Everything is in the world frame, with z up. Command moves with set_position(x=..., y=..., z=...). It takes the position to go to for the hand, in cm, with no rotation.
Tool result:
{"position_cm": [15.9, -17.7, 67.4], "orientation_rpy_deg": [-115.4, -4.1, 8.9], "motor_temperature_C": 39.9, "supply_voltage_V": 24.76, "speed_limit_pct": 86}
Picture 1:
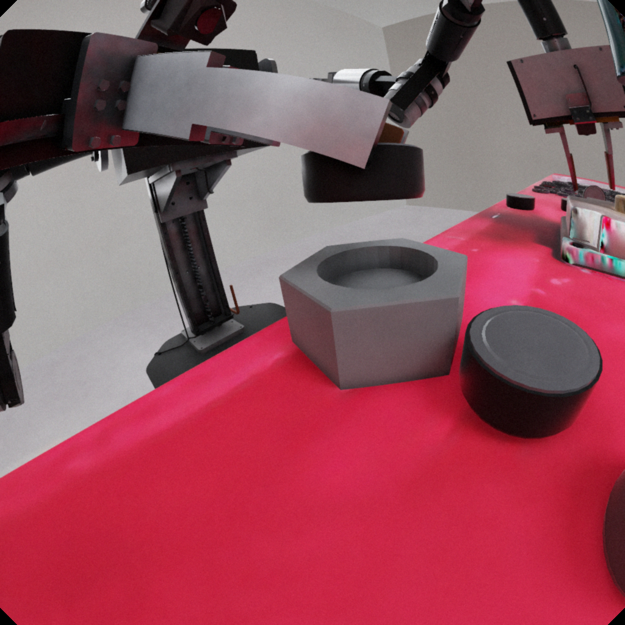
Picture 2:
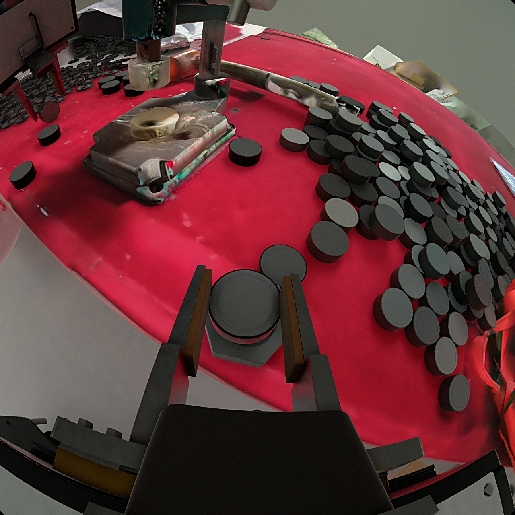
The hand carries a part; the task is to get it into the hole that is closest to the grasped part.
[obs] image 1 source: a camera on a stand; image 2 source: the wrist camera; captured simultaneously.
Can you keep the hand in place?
set_position(x=15.9, y=-17.7, z=67.4)
